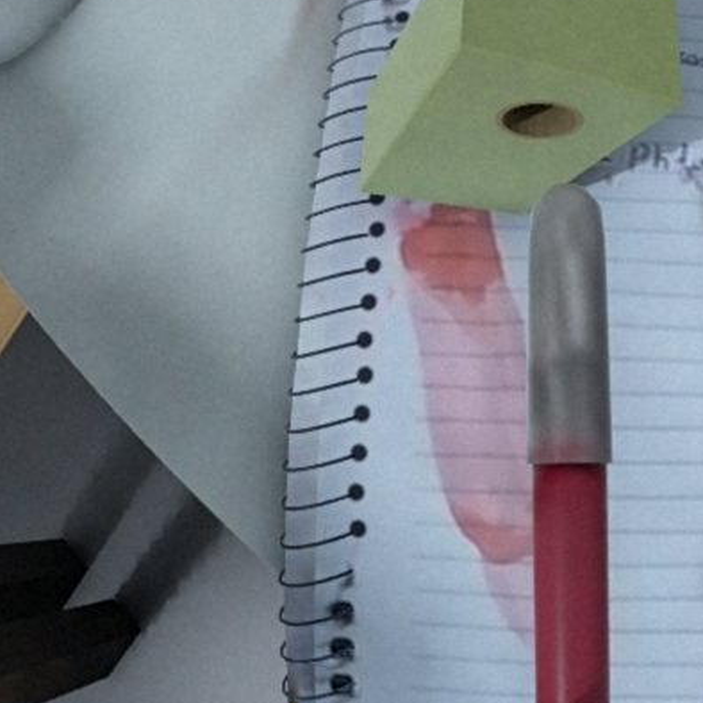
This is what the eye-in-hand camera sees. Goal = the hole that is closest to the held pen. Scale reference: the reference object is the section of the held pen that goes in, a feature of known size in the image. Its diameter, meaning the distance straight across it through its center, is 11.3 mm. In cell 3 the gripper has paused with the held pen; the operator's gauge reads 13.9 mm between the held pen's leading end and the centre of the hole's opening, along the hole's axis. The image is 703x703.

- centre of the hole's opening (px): (539, 120)
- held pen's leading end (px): (566, 187)
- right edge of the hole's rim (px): (577, 121)
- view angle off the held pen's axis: 66°
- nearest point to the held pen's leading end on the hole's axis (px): (538, 200)
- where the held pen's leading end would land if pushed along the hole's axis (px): (566, 105)
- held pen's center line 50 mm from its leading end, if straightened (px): (565, 532)
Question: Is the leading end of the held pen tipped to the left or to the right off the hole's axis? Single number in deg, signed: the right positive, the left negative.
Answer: -1
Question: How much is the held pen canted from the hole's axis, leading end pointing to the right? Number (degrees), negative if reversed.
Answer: -1
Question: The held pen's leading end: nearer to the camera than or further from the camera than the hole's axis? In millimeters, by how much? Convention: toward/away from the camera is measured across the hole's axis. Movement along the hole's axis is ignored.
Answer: nearer, 5.4 mm
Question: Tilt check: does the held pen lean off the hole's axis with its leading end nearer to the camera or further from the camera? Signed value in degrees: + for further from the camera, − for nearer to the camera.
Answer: 2
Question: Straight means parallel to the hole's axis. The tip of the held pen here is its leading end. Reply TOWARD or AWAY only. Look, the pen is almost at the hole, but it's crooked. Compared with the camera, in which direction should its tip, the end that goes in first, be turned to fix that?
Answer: TOWARD
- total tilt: 2°
